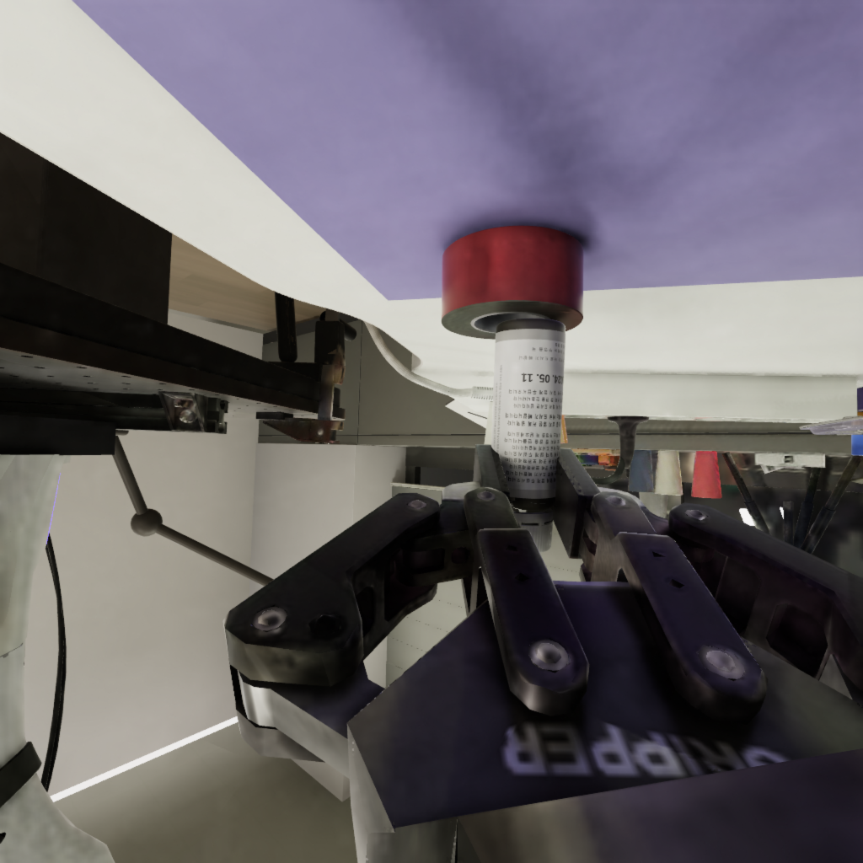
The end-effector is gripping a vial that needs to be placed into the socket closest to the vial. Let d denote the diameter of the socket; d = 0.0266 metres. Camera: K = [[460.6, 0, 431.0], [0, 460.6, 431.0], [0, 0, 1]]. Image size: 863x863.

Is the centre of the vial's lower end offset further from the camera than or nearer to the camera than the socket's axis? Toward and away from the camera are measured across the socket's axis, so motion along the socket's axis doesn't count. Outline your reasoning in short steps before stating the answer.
Leading end at [530, 323], socket at [510, 323]
Gap along the axis ≈ 3.1 mm
Pushed straight in, it lands at [530, 315]
Its miss has a component of 8.2 px nearer to the camera
Scale that way ≈ 0.77 px/mm
Offset = 8.2 / 0.77 = 10.6 mm
So: Nearer
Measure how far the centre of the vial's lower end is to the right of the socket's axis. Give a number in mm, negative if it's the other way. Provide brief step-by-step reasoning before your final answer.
Leading end at [530, 323], socket at [510, 323]
Gap along the axis ≈ 3.1 mm
Pushed straight in, it lands at [530, 315]
Its miss has a component of 19.9 px to the right
Scale that way ≈ 2.82 px/mm
Offset = 19.9 / 2.82 = 7.1 mm
So: 7.1
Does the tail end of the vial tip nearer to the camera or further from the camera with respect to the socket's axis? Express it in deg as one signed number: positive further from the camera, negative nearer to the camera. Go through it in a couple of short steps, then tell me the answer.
If it were straight, the vial would be seen about 75° from end-on
It's seen about 80° from end-on
Its tail end leans 80 - 75 = 5° further from the camera, so its leading end points nearer to the camera
So: 5
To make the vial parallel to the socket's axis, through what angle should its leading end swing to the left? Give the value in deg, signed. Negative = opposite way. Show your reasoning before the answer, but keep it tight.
Leading end at [530, 323]
50 mm back along its center line: [524, 466]
If it were straight, that would be at [527, 467]
The difference has a component of 3.4 px to the left
At about 2.93 px/mm, that's 3.4 / 2.93 = 1.2 mm
Its tail end leans asin(1.2 / 50) = 1° that way, so its leading end points to the right
So: 1
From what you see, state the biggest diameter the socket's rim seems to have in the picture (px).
73 px
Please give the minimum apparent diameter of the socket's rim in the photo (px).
19 px
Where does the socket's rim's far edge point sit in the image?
[511, 332]
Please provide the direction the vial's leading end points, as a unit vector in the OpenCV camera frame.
[0.03, -1.00, -0.05]
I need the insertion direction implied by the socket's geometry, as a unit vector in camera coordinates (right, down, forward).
[0.03, -1.00, 0.04]
